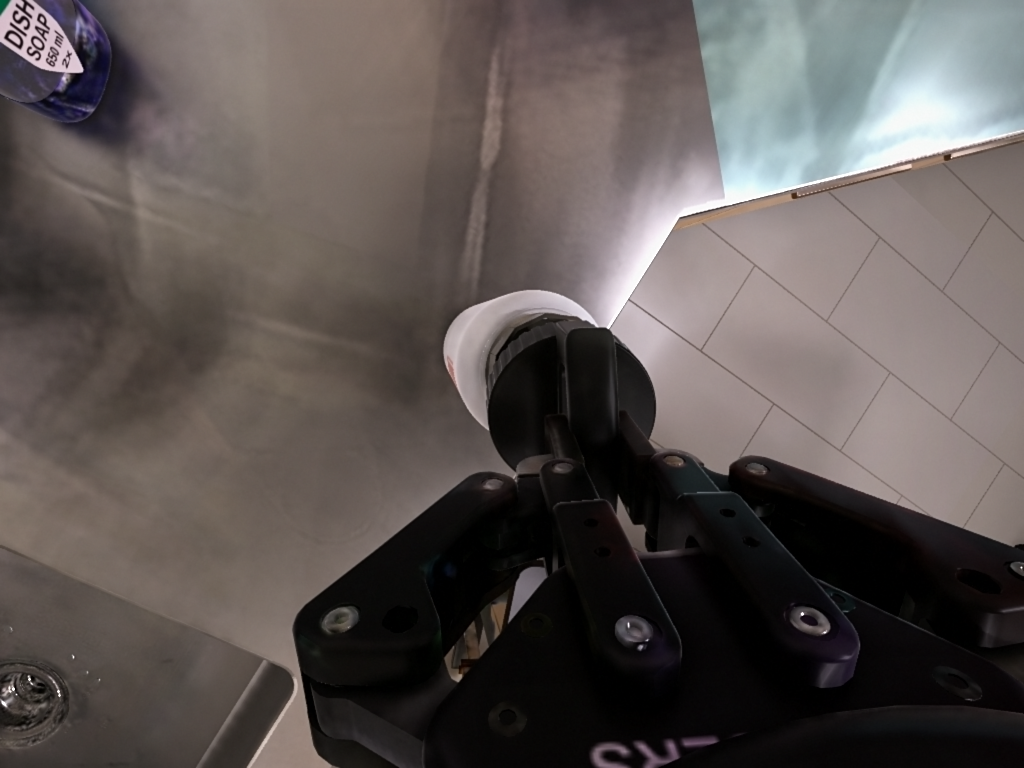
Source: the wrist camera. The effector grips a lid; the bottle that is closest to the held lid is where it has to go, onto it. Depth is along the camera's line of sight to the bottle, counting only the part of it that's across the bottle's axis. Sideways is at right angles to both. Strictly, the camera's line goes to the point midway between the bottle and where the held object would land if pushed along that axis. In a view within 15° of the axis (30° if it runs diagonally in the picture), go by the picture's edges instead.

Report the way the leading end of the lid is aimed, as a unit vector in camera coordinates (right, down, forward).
[-0.05, -0.32, 0.95]

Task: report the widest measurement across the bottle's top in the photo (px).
126 px

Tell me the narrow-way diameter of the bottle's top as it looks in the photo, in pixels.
120 px

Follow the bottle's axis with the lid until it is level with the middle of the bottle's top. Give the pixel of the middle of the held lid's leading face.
(549, 389)

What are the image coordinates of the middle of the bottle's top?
(555, 377)

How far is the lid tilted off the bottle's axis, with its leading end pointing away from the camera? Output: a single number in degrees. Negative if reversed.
1

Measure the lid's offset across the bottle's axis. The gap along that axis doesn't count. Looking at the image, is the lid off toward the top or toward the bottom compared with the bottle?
It's off toward the bottom of the image.

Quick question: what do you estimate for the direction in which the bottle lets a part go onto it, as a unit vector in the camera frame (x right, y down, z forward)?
[-0.18, -0.12, 0.98]

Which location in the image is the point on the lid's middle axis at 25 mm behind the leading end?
(574, 419)

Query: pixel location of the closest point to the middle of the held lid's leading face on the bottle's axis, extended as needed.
(570, 383)

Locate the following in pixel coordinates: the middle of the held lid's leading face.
(564, 397)

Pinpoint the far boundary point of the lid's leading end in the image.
(630, 429)
